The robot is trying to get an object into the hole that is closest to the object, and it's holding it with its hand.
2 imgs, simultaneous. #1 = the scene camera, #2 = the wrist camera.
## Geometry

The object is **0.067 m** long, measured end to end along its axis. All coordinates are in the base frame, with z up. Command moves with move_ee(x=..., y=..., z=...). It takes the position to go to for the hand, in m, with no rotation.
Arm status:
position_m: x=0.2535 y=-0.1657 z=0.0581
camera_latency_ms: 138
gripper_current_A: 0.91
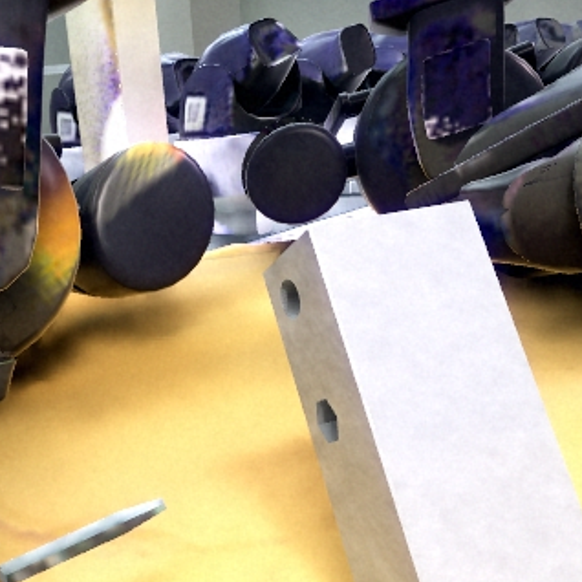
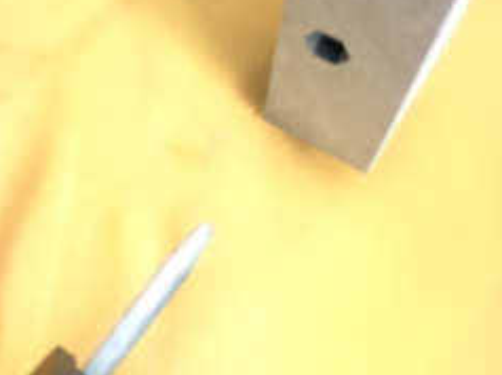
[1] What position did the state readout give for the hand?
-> x=0.2535 y=-0.1657 z=0.0581
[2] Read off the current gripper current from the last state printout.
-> 0.91 A
